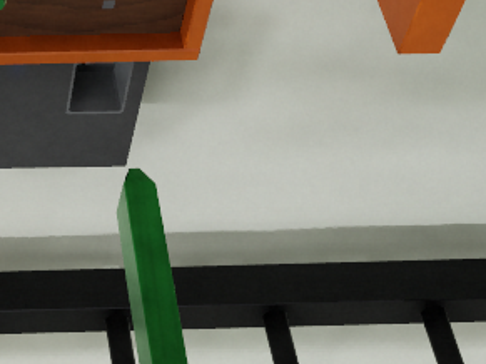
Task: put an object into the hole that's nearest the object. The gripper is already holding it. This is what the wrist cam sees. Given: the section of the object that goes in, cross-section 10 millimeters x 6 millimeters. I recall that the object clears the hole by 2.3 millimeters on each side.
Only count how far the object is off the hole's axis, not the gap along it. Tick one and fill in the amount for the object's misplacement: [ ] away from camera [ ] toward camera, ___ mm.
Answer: Away from camera, 2.3 mm
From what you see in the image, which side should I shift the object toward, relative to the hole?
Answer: The left
